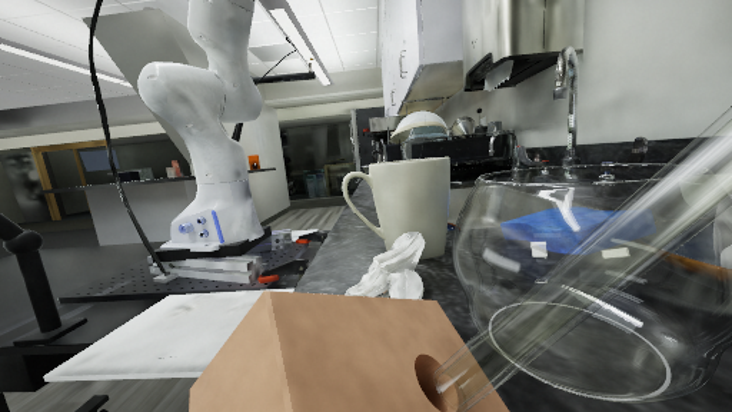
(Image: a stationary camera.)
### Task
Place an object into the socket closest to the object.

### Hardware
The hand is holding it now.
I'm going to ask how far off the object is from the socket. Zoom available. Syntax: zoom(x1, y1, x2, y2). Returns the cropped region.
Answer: zoom(360, 192, 580, 412)
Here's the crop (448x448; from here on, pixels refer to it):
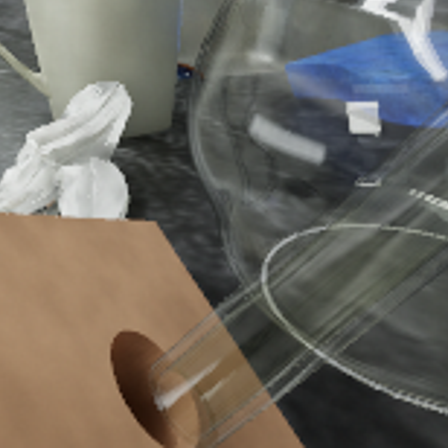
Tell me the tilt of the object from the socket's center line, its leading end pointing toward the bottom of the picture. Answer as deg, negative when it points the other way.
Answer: 3
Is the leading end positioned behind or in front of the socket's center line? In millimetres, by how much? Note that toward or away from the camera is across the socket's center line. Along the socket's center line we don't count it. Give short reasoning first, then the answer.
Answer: Leading end at (182, 403), socket at (155, 387)
Gap along the axis ≈ 0.9 mm
Pushed straight in, it lands at (177, 407)
Its miss has a component of 8.9 px away from the viewer
Scale that way ≈ 4.41 px/mm
Offset = 8.9 / 4.41 = 2.0 mm
So: 2.0 mm behind
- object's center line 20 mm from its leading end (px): (302, 304)
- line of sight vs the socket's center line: 57°
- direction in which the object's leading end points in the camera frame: [-0.55, 0.77, 0.33]
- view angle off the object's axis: 57°
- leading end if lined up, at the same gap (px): (159, 383)
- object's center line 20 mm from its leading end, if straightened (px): (311, 311)
